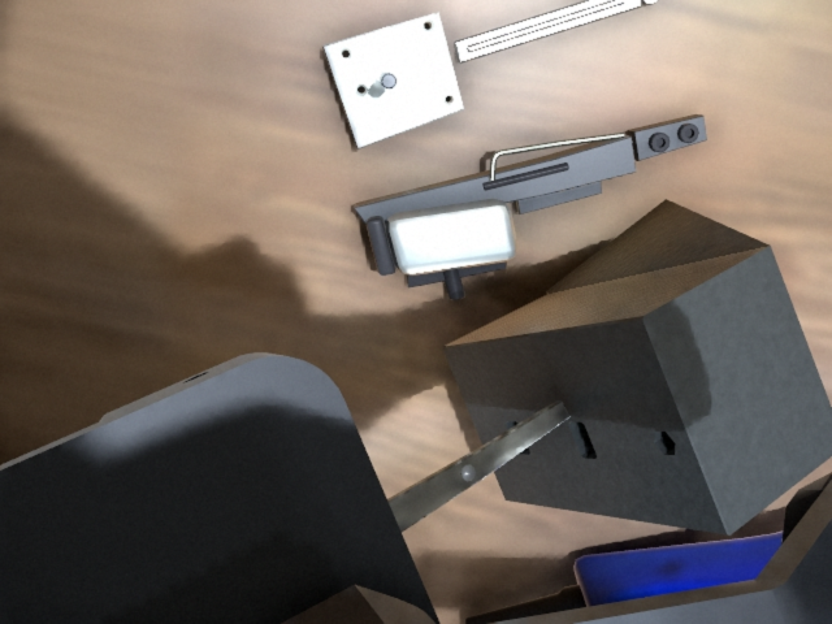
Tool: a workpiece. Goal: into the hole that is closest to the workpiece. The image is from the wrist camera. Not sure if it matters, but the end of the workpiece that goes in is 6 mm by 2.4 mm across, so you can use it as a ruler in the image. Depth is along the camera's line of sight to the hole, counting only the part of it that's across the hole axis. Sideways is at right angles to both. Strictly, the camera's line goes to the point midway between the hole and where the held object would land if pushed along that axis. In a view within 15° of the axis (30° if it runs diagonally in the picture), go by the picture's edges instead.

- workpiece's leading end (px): [564, 408]
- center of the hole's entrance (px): [582, 440]
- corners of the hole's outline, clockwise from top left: [567, 421], [583, 421], [598, 459], [581, 458]
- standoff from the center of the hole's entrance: 1.0 mm
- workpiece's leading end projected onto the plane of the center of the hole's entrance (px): [567, 406]
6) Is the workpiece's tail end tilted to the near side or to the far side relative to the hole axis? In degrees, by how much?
near side, 0.6 degrees
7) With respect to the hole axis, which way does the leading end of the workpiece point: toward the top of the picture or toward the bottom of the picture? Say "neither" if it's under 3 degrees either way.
neither
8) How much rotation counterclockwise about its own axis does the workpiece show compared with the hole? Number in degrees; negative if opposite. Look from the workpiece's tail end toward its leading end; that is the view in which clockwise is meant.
-1.8
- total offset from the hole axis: 9.3 mm
